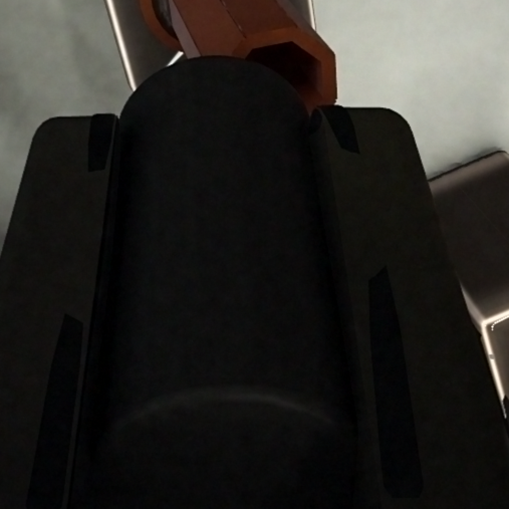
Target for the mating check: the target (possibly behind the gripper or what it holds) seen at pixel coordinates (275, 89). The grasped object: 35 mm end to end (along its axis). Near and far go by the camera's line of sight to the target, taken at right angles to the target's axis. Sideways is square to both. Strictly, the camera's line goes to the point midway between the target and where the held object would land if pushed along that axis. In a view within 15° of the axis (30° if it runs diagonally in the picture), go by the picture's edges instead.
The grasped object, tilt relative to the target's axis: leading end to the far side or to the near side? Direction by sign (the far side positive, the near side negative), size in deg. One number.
-2

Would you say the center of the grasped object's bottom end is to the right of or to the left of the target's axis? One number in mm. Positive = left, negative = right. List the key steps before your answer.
Leading end at (213, 140), target at (275, 89)
Gap along the axis ≈ 8.4 mm
Pushed straight on, it lands at (196, 101)
Its miss has a component of 75.8 px left
Scale that way ≈ 10.6 px/mm
Offset = 75.8 / 10.6 = 7.2 mm
Final answer: 7.2

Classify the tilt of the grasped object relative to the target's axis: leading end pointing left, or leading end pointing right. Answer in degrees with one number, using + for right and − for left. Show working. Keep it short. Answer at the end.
Leading end at (213, 140)
30 mm back along its center line: (228, 423)
If it were straight, that would be at (316, 375)
The difference has a component of 102.6 px left
At about 17.13 px/mm, that's 102.6 / 17.13 = 6.0 mm
Its rear end leans asin(6.0 / 30) = 12° that way, so its leading end points right
Final answer: 12

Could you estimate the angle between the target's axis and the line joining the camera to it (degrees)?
28

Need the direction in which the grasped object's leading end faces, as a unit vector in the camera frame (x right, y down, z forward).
[0.02, -0.59, 0.80]
